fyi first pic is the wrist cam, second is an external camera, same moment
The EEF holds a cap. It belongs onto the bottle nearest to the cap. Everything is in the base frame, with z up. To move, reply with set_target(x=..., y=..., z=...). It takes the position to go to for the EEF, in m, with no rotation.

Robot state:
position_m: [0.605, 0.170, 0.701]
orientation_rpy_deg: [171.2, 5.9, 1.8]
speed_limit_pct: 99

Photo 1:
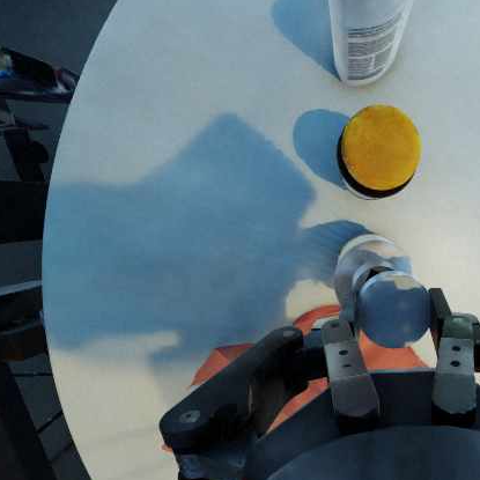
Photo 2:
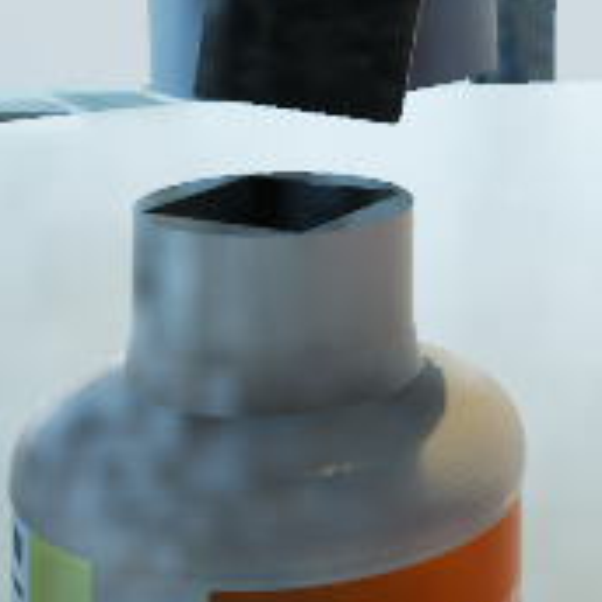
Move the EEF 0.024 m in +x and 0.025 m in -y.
set_target(x=0.629, y=0.145, z=0.701)
